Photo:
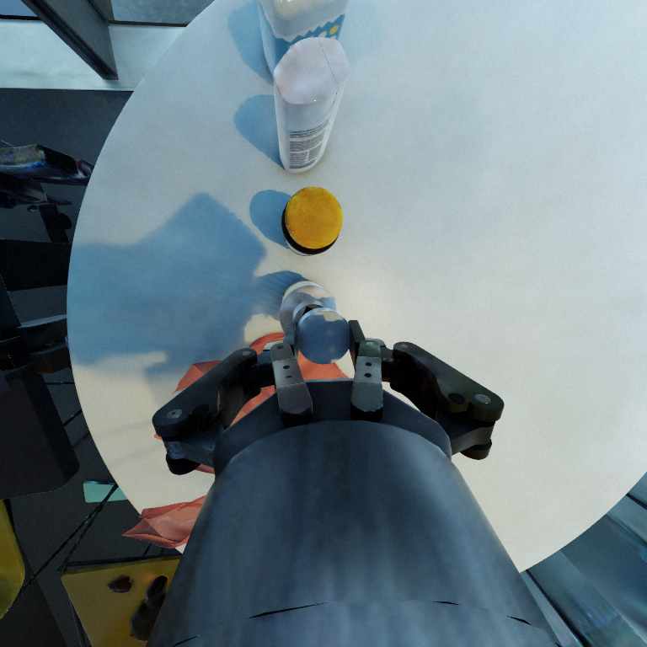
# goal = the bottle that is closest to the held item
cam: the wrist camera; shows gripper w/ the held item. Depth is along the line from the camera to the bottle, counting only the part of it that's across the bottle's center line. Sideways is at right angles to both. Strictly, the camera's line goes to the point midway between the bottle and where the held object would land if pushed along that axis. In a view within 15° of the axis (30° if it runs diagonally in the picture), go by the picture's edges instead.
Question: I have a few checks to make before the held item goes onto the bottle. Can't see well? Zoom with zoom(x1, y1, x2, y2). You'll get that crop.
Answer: zoom(260, 300, 360, 400)
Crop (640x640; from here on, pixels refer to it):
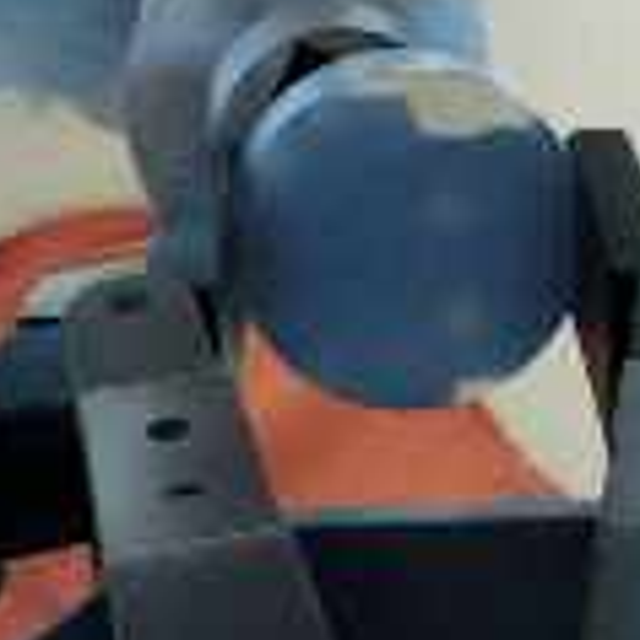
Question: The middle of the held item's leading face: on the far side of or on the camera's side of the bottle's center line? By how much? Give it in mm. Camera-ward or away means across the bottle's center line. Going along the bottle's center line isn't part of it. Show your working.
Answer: Leading end at [397, 212], bottle at [340, 147]
Gap along the axis ≈ 13.6 mm
Pushed straight on, it lands at [383, 183]
Its miss has a component of 50.2 px away from the camera
Scale that way ≈ 7.59 px/mm
Offset = 50.2 / 7.59 = 6.6 mm
Answer: far side, 6.6 mm
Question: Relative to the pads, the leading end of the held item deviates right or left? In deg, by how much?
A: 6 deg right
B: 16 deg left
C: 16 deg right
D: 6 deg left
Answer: D
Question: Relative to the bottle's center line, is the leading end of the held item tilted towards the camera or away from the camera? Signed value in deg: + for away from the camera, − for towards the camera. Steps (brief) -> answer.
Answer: If it were straight, the held item would be seen about 17° from end-on
It's seen about 15° from end-on
Its rear end leans 17 - 15 = 2° towards the camera, so its leading end points away from the camera
Answer: 2
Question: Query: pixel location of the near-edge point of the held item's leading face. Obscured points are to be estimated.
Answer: [331, 62]
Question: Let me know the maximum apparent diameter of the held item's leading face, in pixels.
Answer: 331 px
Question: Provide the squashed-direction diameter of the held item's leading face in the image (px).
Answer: 316 px
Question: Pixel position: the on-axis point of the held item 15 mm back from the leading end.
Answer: [413, 242]
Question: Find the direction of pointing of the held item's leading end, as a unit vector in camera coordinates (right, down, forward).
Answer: [-0.13, -0.18, 0.97]
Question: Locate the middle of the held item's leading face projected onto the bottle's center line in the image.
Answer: [351, 173]
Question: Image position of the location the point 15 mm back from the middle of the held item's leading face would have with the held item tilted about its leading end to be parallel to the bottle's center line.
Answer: [414, 248]
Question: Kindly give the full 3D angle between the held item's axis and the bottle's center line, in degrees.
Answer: 3 deg
